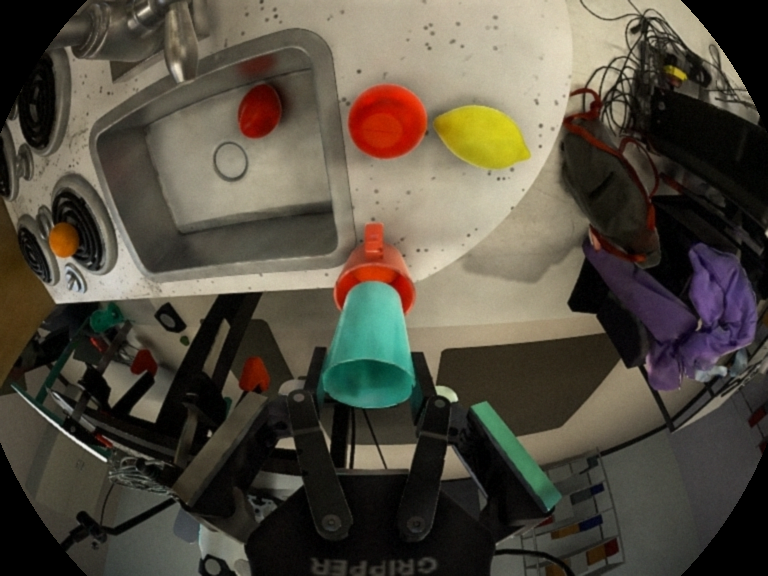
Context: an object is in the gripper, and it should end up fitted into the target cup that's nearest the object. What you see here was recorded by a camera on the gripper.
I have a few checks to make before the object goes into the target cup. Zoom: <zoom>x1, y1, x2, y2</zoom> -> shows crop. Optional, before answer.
<zoom>260, 210, 460, 410</zoom>
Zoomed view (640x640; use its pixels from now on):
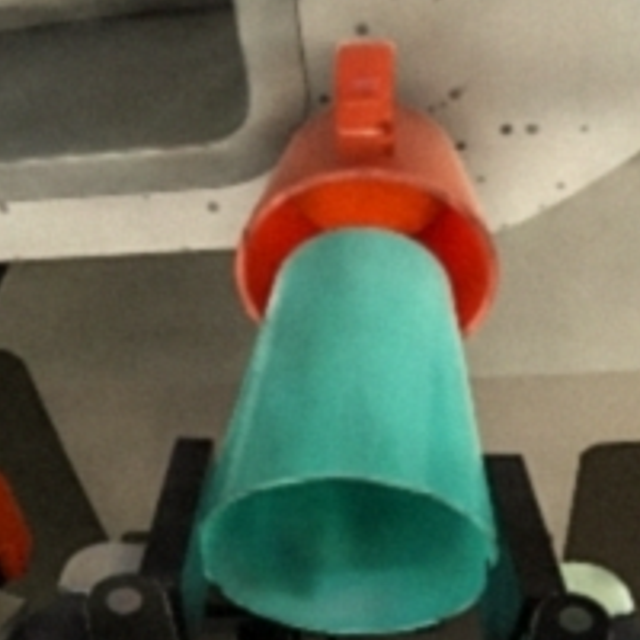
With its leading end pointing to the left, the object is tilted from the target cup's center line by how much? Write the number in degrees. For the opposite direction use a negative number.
0
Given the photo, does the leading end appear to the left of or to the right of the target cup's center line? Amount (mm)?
left, 0.5 mm
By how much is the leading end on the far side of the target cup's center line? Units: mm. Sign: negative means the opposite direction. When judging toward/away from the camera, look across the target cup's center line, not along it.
-5.0
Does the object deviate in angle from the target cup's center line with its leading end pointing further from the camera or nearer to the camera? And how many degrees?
0°
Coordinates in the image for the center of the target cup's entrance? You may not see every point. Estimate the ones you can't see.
x=366, y=280
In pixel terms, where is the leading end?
x=363, y=294
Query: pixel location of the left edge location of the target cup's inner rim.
x=244, y=274
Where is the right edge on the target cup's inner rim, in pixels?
x=488, y=286
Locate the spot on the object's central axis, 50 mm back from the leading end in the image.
x=351, y=489
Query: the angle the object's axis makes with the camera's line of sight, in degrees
42°
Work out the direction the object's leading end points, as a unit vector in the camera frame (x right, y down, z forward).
[0.01, -0.63, 0.78]
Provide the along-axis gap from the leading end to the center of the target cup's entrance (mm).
10.2 mm
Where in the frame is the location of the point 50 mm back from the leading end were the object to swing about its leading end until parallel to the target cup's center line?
x=353, y=489
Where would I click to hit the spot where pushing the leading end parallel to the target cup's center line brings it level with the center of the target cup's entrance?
x=364, y=263
